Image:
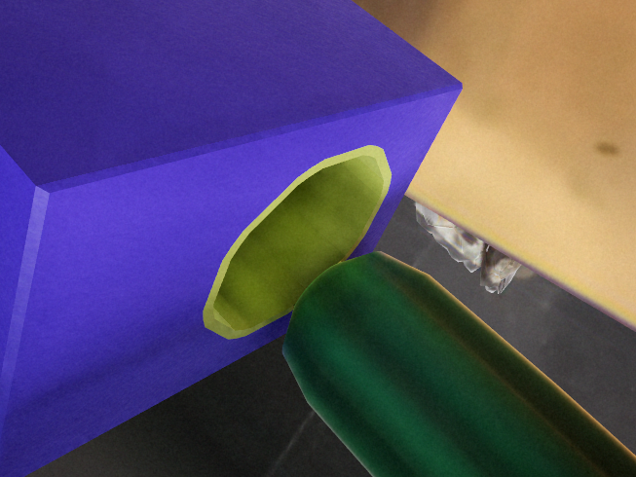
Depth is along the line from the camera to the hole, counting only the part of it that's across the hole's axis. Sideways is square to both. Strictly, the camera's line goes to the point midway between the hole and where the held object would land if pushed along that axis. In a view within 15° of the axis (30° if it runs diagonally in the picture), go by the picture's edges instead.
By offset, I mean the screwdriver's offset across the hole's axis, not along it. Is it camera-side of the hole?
No.

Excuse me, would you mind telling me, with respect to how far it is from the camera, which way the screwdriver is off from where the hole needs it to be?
Too far from the camera

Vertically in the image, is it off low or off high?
Low

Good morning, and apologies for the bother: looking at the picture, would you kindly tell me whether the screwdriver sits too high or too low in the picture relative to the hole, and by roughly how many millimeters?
Too low, by 3 mm

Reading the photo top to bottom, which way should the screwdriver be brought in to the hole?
Toward the top
